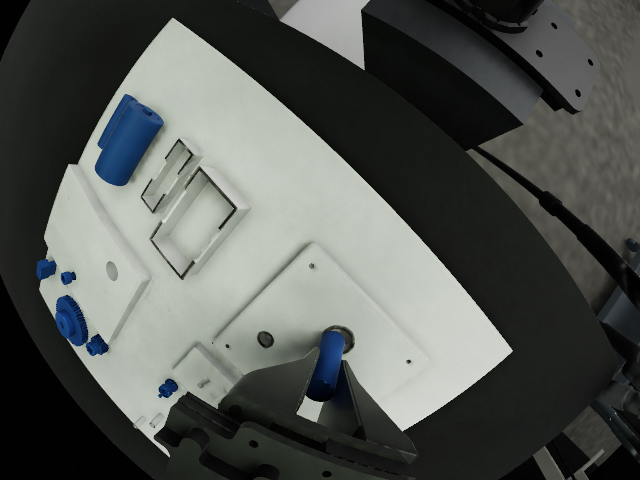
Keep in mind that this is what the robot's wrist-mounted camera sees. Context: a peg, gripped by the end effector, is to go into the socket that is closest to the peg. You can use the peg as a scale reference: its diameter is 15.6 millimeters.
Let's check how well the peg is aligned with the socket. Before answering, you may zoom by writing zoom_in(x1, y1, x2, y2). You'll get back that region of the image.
zoom_in(290, 300, 390, 400)
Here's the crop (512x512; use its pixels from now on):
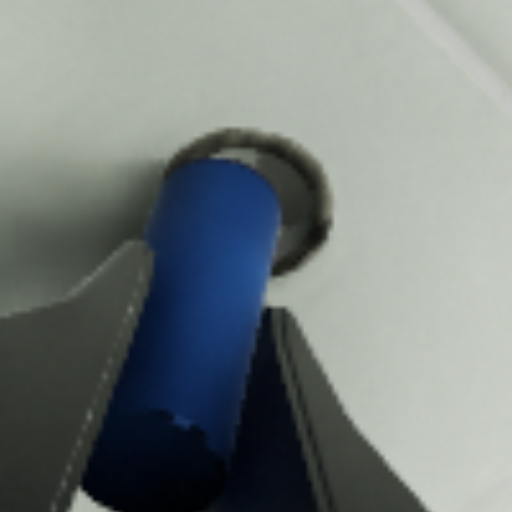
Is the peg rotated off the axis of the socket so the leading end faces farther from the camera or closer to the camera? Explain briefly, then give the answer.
If it were straight, the peg would be seen about 30° from end-on
It's seen about 33° from end-on
Its back end leans 33 - 30 = 3° farther from the camera, so its leading end points closer to the camera
=> closer
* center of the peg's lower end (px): (218, 208)
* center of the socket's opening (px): (245, 209)
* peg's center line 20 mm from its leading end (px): (193, 300)
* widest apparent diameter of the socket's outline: 137 px
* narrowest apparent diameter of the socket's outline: 117 px
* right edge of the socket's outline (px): (312, 224)
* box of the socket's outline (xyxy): [177, 149, 313, 266]
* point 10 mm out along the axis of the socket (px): (236, 249)
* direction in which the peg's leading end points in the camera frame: [0.18, -0.21, 0.96]
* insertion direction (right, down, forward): [0.17, -0.15, 0.98]
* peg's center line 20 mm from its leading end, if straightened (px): (196, 291)
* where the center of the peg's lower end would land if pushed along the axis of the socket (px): (220, 202)
